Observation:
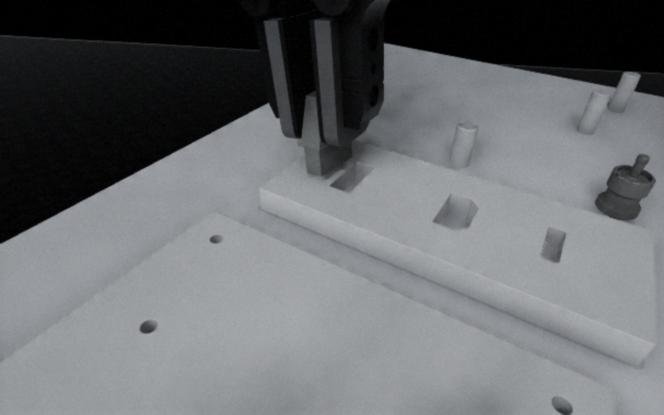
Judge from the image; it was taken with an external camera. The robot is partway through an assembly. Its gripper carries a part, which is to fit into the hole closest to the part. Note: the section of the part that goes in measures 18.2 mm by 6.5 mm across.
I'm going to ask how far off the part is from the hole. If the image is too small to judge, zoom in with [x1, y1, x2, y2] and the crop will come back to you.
[260, 100, 410, 250]
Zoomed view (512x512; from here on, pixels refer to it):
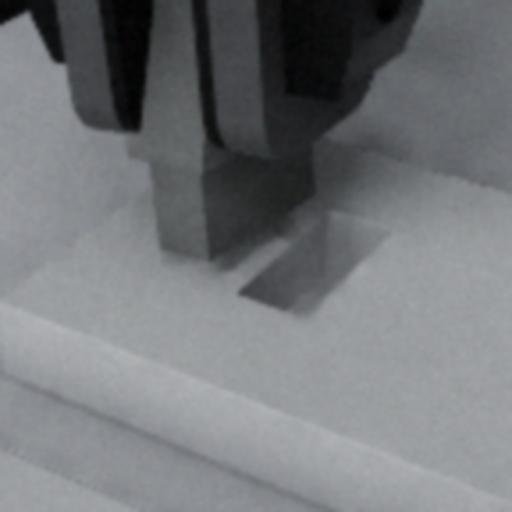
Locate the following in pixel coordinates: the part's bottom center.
(239, 221)
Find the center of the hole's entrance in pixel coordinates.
(317, 260)
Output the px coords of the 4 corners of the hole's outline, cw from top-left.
(235, 292), (329, 208), (394, 229), (304, 317)
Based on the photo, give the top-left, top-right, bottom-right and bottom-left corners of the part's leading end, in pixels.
(158, 248), (267, 183), (315, 194), (208, 263)
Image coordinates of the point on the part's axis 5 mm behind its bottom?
(235, 176)
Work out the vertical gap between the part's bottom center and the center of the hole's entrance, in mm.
1.6 mm
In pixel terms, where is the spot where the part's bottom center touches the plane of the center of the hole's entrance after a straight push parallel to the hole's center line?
(239, 234)
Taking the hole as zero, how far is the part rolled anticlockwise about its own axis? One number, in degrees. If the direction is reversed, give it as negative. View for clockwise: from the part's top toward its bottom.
-6.6
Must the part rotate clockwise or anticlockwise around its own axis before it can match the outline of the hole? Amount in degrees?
anticlockwise, 6.6°
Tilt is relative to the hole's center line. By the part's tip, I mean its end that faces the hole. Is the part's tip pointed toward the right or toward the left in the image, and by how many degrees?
Toward the right, 6.3°
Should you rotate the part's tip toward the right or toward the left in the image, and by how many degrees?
Toward the left, 6.3°
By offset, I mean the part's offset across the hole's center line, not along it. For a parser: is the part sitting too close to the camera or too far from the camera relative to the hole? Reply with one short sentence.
It is too far from the camera.
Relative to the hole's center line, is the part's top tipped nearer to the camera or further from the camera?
further
